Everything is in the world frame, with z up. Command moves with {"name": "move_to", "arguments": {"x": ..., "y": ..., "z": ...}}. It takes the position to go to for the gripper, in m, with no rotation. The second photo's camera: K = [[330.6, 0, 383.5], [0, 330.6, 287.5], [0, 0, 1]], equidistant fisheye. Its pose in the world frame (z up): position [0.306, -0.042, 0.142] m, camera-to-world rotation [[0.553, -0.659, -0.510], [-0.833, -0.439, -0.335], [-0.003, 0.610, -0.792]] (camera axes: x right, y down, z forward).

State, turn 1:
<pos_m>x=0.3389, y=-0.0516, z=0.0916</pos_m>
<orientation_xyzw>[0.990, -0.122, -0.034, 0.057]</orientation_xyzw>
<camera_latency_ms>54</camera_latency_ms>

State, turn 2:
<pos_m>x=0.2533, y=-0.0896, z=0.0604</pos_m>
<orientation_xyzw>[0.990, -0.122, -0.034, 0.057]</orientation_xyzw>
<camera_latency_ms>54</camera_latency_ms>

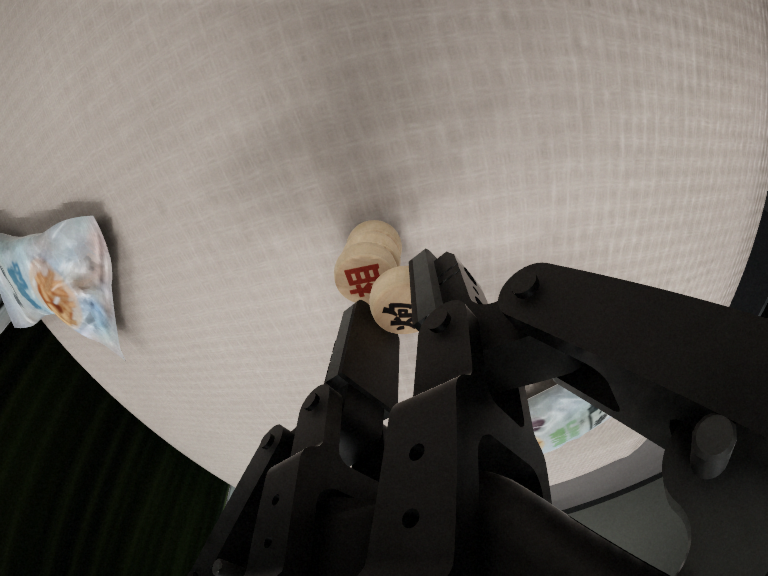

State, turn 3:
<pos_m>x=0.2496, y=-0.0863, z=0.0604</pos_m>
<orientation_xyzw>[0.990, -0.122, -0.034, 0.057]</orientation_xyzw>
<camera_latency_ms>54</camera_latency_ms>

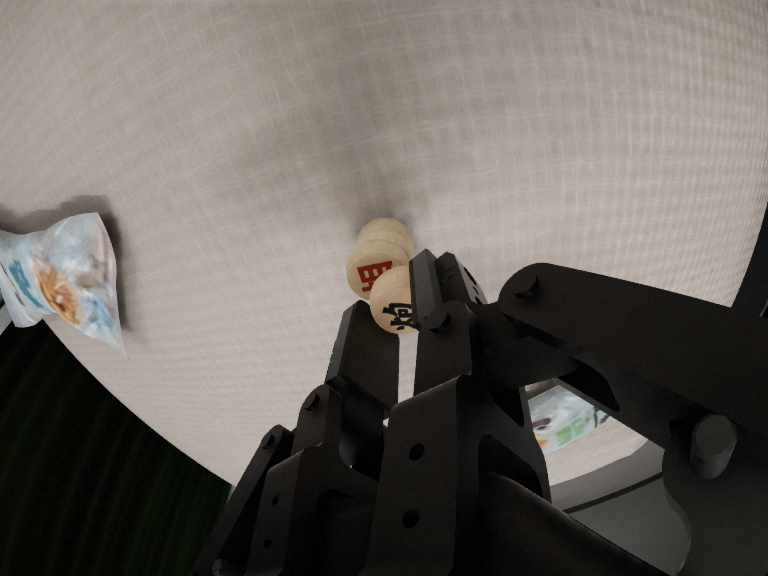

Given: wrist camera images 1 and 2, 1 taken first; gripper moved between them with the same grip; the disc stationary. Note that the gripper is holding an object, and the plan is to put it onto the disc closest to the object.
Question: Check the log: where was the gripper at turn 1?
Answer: x=0.3389, y=-0.0516, z=0.0916
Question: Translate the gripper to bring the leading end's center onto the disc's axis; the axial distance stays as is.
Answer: {"name": "move_to", "arguments": {"x": 0.2450, "y": -0.0783, "z": 0.0604}}
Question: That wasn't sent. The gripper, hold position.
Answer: {"name": "move_to", "arguments": {"x": 0.2496, "y": -0.0863, "z": 0.0604}}
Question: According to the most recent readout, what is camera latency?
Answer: 54 ms
